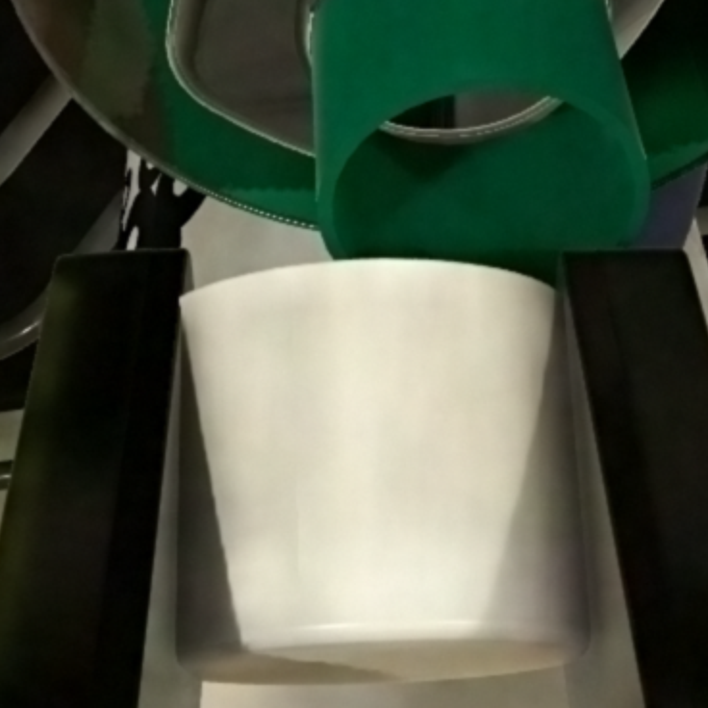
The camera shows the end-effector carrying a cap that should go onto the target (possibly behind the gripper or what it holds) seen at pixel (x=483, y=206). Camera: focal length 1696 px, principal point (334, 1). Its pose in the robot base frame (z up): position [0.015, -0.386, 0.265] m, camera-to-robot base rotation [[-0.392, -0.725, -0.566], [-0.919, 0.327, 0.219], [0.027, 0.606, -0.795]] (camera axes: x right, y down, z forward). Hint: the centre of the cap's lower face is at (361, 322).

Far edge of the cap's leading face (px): (376, 373)
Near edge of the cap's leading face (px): (343, 258)
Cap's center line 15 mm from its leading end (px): (374, 602)
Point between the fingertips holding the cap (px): (365, 397)
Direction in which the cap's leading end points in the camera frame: [-0.04, -0.89, 0.45]
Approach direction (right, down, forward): [-0.03, -0.61, 0.79]
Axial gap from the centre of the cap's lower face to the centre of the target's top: 8.7 mm
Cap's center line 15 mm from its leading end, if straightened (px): (373, 552)
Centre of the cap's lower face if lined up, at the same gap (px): (498, 315)
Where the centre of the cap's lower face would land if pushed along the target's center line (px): (355, 212)

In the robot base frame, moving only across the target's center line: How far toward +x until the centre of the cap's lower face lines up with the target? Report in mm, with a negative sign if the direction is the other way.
-2.7

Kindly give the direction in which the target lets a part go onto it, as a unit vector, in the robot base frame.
[0.00, 0.00, -1.00]

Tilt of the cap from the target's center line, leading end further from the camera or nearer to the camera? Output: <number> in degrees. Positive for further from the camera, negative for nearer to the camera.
-26

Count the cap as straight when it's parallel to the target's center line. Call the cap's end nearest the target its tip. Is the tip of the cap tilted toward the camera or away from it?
toward

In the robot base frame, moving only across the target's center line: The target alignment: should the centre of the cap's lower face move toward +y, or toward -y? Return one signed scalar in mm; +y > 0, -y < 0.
-7.2

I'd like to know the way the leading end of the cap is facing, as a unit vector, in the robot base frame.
[0.41, -0.16, -0.90]

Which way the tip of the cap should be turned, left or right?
It should be turned to the left.
